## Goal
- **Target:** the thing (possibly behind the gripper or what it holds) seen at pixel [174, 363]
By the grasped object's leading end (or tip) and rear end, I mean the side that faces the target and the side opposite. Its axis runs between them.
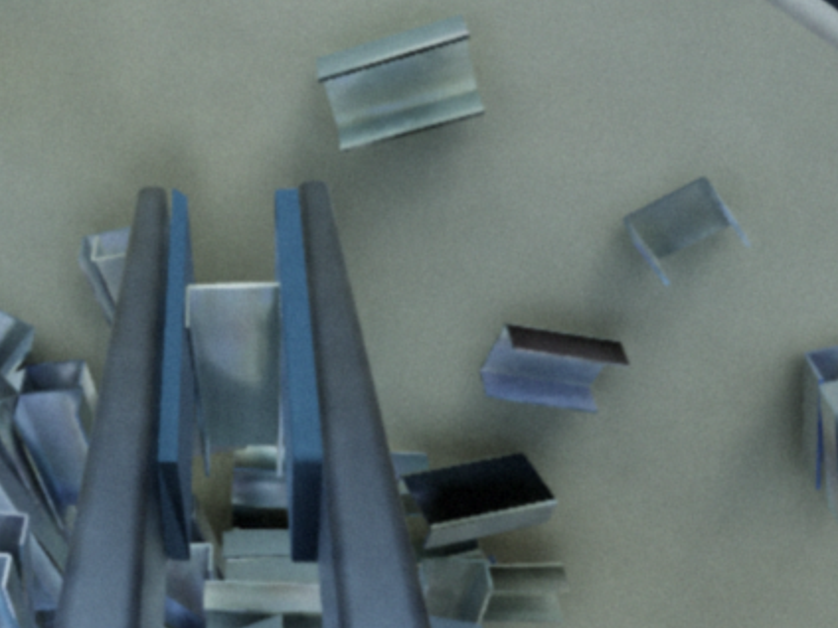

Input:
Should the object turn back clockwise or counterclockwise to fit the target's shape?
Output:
counterclockwise
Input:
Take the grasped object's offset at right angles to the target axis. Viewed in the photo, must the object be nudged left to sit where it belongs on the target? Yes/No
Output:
Yes
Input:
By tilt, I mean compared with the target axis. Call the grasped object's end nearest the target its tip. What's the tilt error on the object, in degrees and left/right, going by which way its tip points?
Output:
3° left
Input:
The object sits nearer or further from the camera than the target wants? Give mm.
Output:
Nearer, 10.3 mm.
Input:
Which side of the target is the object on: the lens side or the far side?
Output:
the lens side
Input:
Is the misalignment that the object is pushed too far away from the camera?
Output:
No
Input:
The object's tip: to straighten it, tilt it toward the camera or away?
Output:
Away, by 15°.
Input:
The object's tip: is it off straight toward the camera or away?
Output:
Toward, by 15°.
